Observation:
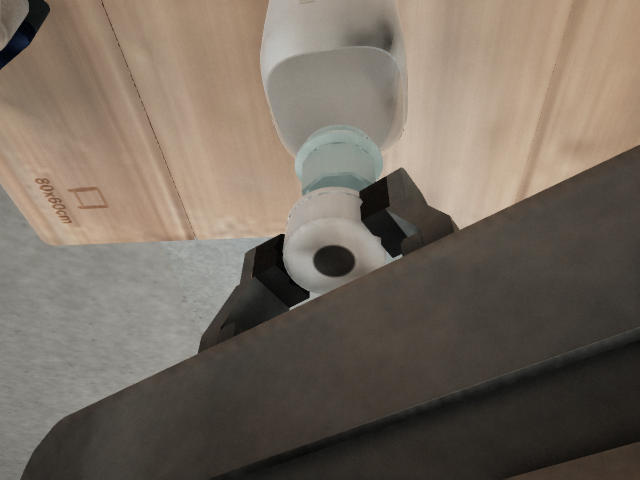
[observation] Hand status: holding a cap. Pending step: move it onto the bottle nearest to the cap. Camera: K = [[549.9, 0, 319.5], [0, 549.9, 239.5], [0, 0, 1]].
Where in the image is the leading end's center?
[335, 226]
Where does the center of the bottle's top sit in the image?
[339, 199]
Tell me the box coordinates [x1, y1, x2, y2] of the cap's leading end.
[287, 185, 383, 262]
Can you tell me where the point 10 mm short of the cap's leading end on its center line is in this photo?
[334, 245]
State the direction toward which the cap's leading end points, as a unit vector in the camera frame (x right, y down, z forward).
[0.04, -0.63, 0.78]
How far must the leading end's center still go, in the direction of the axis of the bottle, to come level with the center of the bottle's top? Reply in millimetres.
10 mm
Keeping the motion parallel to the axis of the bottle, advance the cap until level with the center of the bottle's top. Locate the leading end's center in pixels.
[334, 204]
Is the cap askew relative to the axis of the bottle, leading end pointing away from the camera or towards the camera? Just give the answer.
Away
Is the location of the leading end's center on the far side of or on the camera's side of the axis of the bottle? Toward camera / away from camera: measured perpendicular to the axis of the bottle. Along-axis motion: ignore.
Far side
